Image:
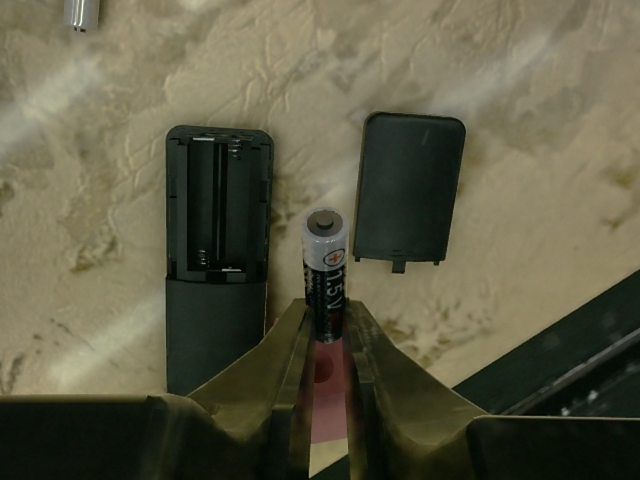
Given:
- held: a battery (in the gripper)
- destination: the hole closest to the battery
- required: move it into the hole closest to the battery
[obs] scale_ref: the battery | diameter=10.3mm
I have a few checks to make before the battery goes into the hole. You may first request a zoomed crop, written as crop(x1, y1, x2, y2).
crop(220, 240, 420, 440)
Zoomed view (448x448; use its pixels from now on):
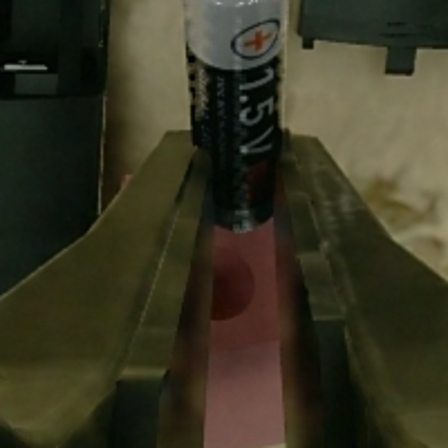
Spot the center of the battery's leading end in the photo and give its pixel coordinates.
(238, 195)
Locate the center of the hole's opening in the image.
(214, 282)
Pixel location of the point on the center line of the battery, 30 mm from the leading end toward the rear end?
(236, 45)
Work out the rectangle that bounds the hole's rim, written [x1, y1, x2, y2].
[173, 246, 255, 320]
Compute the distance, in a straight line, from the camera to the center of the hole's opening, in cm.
17.2 cm
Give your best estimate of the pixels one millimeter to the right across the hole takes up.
7.4
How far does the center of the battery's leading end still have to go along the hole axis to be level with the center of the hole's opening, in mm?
23.1 mm
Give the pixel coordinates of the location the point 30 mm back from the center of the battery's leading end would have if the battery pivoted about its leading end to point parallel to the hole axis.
(279, 43)
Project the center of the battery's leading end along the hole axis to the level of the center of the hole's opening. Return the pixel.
(214, 284)
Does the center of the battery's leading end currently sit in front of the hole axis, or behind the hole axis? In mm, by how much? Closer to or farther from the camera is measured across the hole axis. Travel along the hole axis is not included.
In front, 0.3 mm
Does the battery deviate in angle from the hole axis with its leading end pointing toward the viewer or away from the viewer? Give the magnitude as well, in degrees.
Away, 3 deg
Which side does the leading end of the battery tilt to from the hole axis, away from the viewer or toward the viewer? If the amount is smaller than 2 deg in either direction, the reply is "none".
Away
